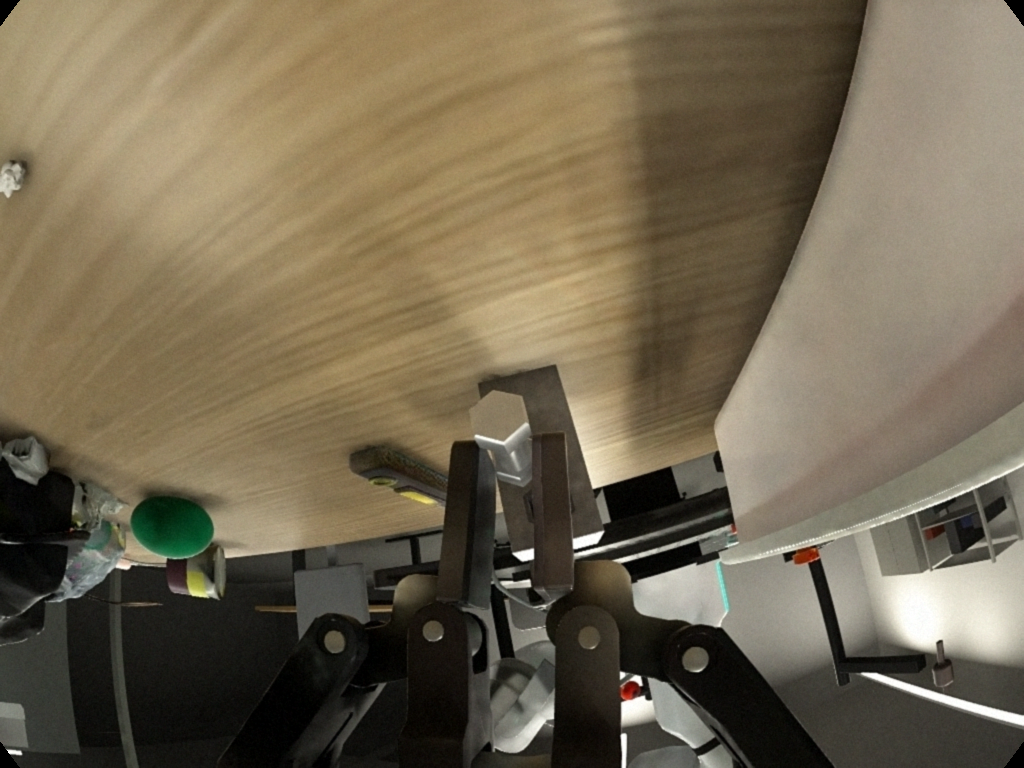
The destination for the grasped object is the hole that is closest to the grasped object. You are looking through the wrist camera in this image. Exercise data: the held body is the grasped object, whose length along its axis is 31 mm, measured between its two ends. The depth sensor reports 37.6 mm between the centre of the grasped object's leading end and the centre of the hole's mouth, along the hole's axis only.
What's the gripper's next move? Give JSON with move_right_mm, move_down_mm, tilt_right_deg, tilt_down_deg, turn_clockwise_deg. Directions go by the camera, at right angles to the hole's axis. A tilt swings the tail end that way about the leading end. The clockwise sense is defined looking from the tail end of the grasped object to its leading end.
{"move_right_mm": 6.7, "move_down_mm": 3.2, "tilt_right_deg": 2, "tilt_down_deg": 2, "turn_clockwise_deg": 0}

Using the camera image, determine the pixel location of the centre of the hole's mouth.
[548, 503]

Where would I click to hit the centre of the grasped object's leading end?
[518, 464]

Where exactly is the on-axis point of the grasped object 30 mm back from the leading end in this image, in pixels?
[498, 418]

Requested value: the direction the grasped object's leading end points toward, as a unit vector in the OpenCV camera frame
[0.15, 0.49, 0.86]

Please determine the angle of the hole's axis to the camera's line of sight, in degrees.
12°

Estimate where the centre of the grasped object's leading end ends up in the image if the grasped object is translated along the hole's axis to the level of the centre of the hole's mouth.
[529, 495]

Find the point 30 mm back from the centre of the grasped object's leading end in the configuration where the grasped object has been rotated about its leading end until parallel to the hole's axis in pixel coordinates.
[503, 421]
